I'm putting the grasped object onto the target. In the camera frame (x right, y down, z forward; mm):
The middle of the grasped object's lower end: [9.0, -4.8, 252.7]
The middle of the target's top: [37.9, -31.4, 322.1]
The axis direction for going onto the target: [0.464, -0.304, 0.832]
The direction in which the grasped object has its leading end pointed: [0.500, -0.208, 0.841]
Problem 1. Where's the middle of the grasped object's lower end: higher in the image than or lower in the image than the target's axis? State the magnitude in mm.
Lower, 1 mm
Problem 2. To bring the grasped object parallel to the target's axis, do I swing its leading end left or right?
Left
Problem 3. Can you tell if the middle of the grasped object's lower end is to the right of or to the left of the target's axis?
Right
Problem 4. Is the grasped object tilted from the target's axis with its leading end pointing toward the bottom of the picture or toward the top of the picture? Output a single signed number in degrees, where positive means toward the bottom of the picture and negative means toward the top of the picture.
5
